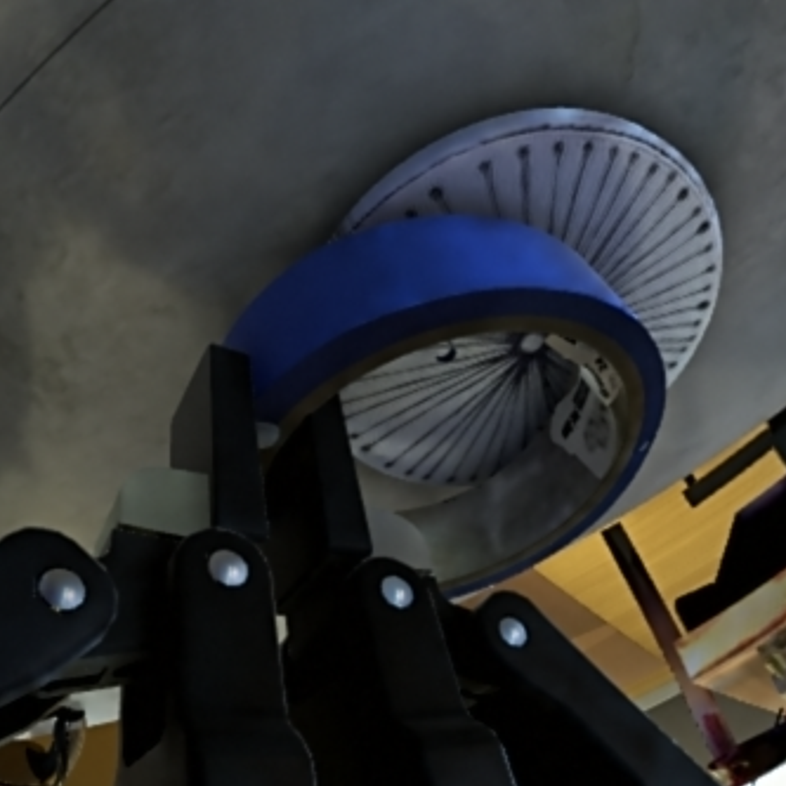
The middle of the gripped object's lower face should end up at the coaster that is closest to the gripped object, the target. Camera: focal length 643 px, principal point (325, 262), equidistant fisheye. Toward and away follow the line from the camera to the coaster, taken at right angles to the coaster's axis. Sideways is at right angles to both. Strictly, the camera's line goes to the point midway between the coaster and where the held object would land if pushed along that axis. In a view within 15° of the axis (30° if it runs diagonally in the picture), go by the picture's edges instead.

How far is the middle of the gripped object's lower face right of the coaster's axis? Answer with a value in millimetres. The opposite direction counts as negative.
-30
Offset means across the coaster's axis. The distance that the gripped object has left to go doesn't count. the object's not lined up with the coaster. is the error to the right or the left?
to the left
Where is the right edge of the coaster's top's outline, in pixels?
(725, 243)
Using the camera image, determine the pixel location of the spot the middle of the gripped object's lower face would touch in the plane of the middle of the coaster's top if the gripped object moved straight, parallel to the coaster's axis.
(414, 394)
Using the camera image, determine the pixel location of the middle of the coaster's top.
(534, 340)
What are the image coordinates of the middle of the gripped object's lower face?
(418, 405)
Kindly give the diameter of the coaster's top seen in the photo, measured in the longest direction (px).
451 px
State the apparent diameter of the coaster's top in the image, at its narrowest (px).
330 px
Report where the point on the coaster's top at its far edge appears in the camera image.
(572, 463)
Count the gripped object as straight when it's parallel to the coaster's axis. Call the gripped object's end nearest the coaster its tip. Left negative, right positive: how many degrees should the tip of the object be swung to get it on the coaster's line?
3.4°
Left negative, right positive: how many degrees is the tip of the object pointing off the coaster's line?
-3.4°
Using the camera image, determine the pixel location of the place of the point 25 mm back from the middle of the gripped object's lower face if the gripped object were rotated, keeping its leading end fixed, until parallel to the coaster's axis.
(445, 493)
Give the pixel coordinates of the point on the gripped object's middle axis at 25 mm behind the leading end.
(452, 491)
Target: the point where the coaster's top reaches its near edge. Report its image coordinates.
(462, 143)
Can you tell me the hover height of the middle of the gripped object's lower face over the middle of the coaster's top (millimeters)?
4 mm
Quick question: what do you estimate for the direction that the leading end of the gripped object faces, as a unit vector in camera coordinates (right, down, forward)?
[-0.17, -0.50, 0.85]
